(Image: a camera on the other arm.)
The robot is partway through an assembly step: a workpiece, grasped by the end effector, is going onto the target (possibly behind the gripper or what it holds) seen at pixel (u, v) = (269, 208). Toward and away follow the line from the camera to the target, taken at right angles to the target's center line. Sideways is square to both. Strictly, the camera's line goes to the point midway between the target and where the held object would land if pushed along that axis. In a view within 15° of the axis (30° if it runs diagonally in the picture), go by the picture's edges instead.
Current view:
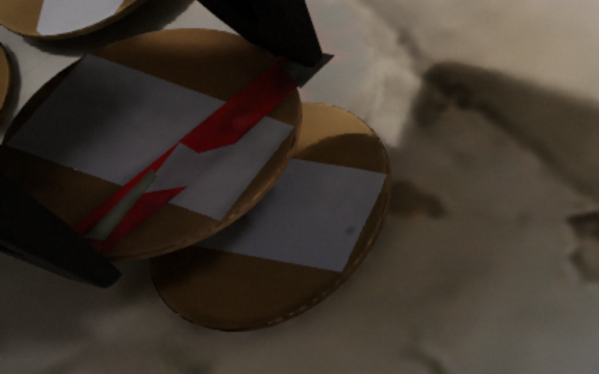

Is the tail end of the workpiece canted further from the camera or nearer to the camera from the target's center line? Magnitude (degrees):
8.3° nearer
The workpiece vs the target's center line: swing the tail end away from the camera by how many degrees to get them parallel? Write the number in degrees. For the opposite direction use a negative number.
8.3
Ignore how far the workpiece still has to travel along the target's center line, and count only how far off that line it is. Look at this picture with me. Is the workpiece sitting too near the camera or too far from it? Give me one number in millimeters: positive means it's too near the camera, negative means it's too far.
-9.8 mm
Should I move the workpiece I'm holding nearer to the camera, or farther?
I should move it nearer.
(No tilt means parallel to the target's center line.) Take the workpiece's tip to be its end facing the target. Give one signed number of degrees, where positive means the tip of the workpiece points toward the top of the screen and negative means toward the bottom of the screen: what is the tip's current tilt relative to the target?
-12.5
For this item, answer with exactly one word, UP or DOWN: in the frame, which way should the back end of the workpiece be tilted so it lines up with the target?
DOWN
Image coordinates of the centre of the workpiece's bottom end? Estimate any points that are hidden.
(157, 138)
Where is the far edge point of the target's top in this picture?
(188, 157)
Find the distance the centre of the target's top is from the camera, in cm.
30.4 cm
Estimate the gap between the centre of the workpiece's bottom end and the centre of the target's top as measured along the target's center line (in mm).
32.0
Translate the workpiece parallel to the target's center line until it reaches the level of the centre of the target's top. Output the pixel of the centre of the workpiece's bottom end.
(240, 191)
